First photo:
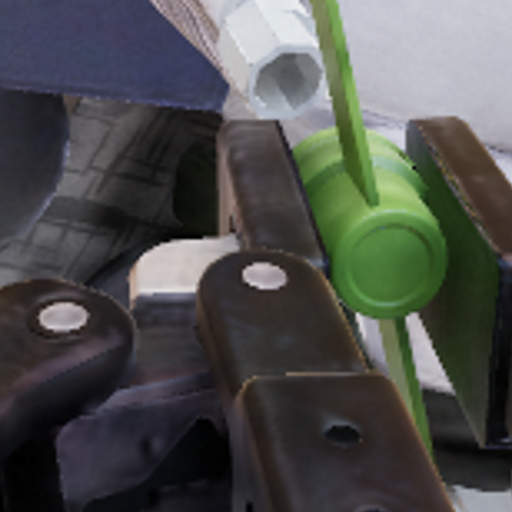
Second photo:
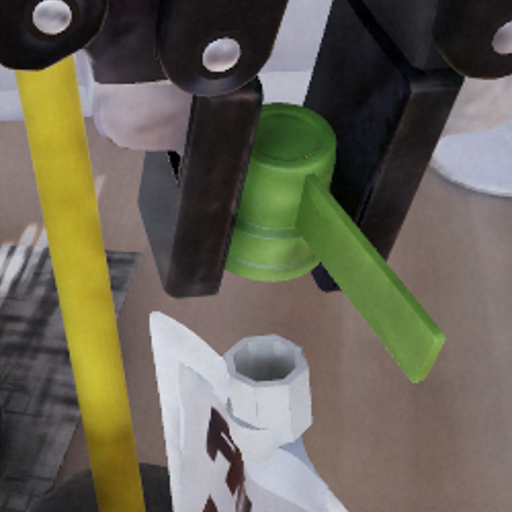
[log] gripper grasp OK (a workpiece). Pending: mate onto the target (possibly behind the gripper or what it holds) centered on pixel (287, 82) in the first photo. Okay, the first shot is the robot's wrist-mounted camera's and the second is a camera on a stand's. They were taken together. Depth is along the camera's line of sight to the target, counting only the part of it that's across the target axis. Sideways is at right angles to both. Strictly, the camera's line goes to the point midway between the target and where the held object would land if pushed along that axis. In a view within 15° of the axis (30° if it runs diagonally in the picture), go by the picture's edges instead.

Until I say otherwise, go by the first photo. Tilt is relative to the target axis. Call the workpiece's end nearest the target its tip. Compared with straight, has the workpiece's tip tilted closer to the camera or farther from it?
Farther from the camera.
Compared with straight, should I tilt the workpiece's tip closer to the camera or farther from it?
Closer to the camera.
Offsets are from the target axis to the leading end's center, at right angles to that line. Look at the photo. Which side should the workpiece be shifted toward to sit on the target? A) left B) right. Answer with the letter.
B
